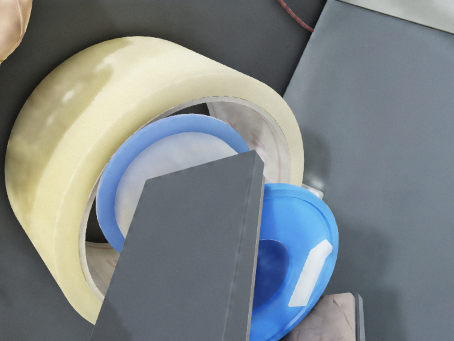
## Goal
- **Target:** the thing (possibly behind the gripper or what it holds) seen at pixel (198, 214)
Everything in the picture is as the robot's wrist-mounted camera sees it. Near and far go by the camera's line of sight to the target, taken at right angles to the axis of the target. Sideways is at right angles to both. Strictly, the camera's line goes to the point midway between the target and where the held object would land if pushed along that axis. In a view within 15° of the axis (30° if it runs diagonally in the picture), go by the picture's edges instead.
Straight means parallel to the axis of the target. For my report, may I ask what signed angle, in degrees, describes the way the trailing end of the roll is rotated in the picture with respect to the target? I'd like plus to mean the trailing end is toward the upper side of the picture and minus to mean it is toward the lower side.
-6°
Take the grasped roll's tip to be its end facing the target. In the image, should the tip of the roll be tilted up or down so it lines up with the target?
down
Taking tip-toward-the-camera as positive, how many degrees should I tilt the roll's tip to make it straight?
5 degrees
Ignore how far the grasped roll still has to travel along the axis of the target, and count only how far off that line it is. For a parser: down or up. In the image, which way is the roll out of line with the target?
up
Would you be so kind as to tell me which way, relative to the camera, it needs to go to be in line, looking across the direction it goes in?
Away from the camera
